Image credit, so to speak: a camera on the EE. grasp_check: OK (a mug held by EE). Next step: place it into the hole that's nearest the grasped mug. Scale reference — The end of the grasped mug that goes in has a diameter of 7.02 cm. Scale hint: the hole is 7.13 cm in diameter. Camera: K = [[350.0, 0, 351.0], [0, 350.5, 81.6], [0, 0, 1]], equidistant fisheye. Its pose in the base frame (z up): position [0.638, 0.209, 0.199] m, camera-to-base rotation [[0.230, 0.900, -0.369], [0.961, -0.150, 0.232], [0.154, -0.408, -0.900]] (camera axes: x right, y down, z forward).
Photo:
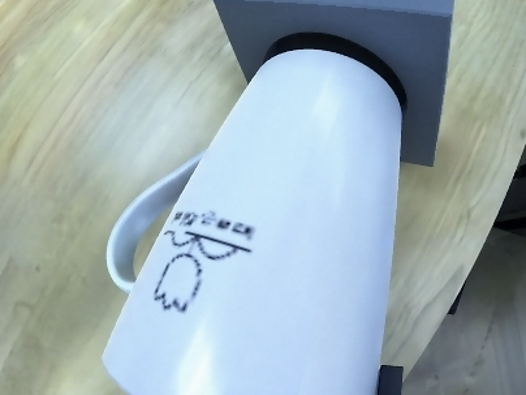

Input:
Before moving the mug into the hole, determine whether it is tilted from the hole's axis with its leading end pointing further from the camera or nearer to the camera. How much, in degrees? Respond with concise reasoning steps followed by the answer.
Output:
If it were straight, the mug would be seen about 55° from end-on
It's seen about 52° from end-on
Its back end leans 55 - 52 = 3° nearer to the camera, so its leading end points further from the camera
=> 3 deg further
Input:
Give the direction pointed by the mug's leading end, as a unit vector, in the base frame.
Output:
[-0.84, 0.46, -0.29]
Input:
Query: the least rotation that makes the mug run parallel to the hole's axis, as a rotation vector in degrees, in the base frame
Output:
[3, 2, -5]
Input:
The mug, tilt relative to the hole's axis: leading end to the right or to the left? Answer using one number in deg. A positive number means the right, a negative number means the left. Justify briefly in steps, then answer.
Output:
Leading end at (326, 103)
50 mm back along its center line: (294, 203)
If it were straight, that would be at (282, 201)
The difference has a component of 11.4 px to the right
At about 2.67 px/mm, that's 11.4 / 2.67 = 4.3 mm
Its back end leans asin(4.3 / 50) = 5° that way, so its leading end points to the left
=> -5
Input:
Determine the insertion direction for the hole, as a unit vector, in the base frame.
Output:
[-0.80, 0.54, -0.25]
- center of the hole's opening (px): (331, 93)
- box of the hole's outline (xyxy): [263, 32, 407, 139]
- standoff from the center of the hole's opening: 7.0 mm
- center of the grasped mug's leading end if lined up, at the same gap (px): (326, 104)
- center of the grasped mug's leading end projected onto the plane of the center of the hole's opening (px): (331, 92)
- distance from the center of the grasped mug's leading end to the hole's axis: 0.4 mm
